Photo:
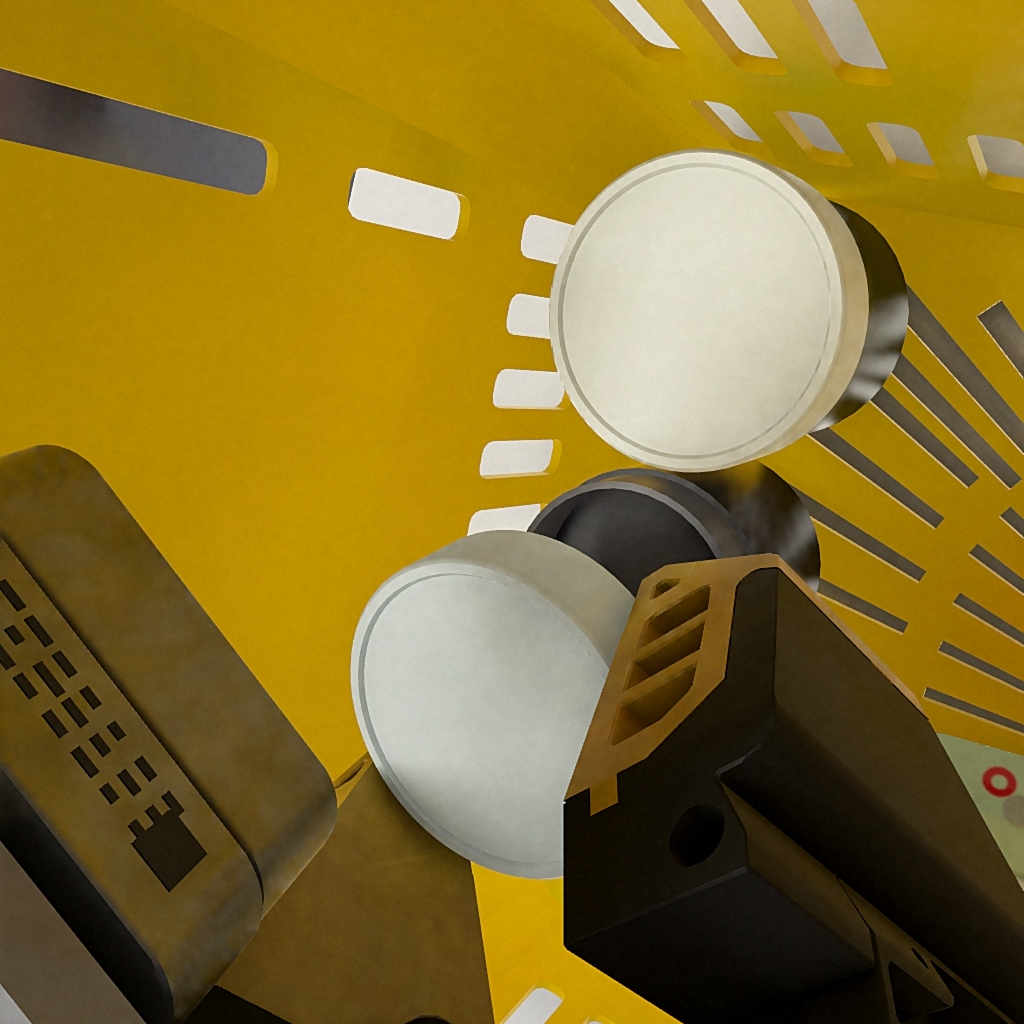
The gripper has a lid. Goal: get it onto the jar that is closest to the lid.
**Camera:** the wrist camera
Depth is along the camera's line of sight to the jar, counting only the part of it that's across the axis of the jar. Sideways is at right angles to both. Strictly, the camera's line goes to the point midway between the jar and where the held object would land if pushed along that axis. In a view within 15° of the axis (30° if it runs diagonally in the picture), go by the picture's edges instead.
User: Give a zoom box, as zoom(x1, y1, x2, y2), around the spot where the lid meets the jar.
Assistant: zoom(210, 320, 840, 950)
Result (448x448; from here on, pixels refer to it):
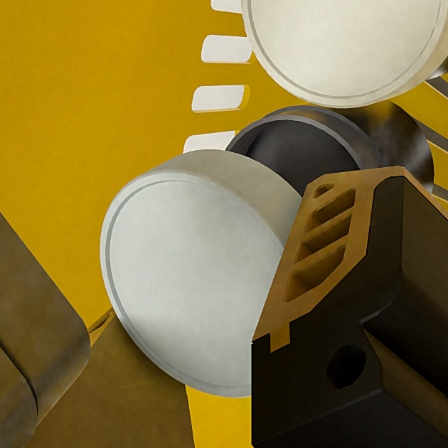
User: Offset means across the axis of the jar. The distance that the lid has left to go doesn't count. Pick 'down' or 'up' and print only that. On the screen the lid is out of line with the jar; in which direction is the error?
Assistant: down
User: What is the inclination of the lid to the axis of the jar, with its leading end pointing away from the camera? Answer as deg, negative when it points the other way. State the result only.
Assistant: -4
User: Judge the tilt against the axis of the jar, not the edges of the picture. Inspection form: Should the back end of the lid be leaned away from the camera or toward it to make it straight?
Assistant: The back end should be leaned 4° toward the camera.
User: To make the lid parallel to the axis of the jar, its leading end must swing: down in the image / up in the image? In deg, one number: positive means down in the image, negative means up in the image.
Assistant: 6
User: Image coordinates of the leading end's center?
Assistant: [228, 259]
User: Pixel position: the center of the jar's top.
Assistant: [289, 202]
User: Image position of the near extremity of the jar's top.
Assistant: [363, 162]
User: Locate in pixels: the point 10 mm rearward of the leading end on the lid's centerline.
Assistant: [205, 278]
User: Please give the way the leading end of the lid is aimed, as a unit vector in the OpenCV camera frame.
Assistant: [0.53, -0.28, 0.80]
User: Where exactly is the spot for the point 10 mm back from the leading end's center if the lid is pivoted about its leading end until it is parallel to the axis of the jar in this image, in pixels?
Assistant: [205, 272]
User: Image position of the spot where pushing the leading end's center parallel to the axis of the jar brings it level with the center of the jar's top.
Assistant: [291, 223]
